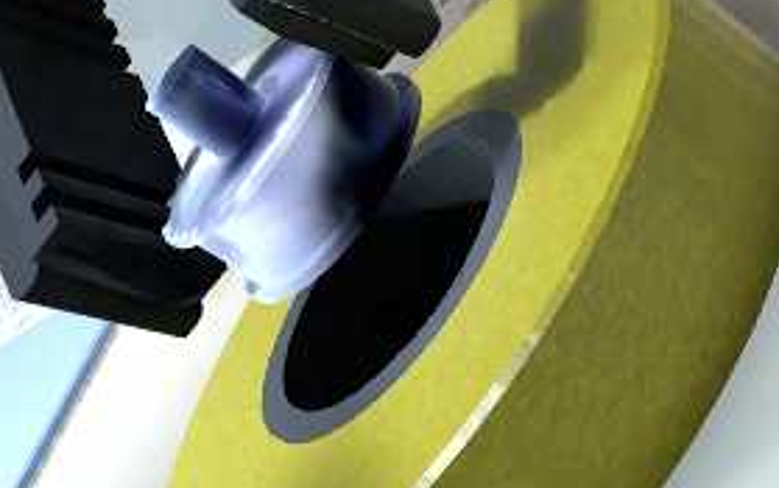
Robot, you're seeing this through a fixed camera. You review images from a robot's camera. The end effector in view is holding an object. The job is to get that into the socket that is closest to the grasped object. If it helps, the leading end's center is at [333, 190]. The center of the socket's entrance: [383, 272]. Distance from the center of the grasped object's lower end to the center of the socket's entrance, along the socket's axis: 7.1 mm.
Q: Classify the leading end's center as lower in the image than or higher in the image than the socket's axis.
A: higher
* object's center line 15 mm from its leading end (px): [175, 84]
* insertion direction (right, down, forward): [0.78, 0.53, 0.32]
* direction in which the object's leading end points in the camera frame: [0.78, 0.52, 0.34]
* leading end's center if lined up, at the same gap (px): [311, 224]
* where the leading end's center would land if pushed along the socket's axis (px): [404, 238]
